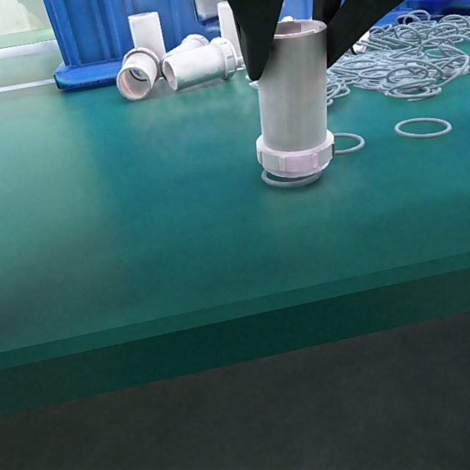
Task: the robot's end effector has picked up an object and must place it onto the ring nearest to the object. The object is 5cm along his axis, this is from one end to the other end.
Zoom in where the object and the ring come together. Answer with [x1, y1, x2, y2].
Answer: [140, 0, 380, 240]
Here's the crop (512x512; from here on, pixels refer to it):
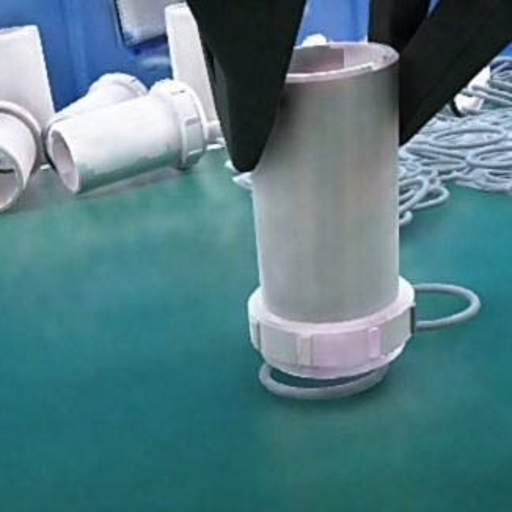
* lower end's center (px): (332, 346)
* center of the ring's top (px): (323, 364)
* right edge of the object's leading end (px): (404, 341)
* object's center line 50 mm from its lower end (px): (319, 61)
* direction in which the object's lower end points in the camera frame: [0.12, 0.82, 0.57]
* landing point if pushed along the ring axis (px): (333, 362)
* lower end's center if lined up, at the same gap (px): (321, 348)
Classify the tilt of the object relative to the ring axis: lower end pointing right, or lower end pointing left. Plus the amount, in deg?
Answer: left, 1.3 deg
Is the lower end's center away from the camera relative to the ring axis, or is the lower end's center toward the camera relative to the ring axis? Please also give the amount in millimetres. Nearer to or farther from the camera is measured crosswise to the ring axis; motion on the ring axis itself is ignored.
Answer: 0 mm
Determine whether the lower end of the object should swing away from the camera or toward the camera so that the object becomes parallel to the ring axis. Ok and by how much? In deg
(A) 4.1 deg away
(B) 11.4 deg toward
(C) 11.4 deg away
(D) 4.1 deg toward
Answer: D
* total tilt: 4.3 deg
